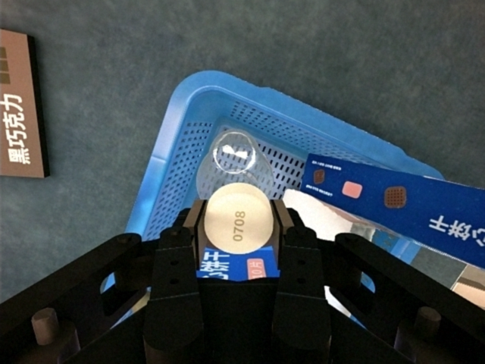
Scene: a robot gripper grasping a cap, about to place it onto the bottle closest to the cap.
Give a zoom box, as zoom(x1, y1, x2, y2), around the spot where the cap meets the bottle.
zoom(170, 140, 280, 250)
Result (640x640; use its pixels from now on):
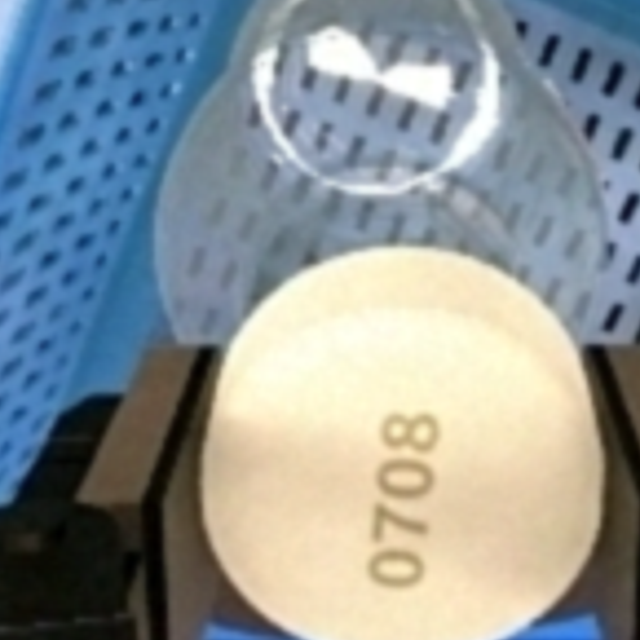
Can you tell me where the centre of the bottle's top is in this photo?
[383, 334]
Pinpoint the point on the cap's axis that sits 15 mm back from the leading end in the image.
[403, 493]
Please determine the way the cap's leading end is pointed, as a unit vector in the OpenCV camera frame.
[-0.01, -0.39, 0.92]
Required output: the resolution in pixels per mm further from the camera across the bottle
8.6
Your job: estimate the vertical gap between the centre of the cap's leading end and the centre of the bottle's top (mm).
22 mm
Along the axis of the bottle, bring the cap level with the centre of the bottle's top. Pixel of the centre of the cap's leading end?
[400, 337]
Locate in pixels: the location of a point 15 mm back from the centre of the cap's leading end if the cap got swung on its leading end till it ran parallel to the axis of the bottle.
[404, 474]
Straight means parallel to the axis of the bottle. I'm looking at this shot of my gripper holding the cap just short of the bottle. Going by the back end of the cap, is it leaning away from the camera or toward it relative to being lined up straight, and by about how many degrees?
Away from the camera, 7°
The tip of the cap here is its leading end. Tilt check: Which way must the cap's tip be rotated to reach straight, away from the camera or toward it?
The tip must be rotated 7° away from the camera.
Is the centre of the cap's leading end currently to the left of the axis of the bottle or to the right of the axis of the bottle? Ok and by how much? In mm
right, 2 mm
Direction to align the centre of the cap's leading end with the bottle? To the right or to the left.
left
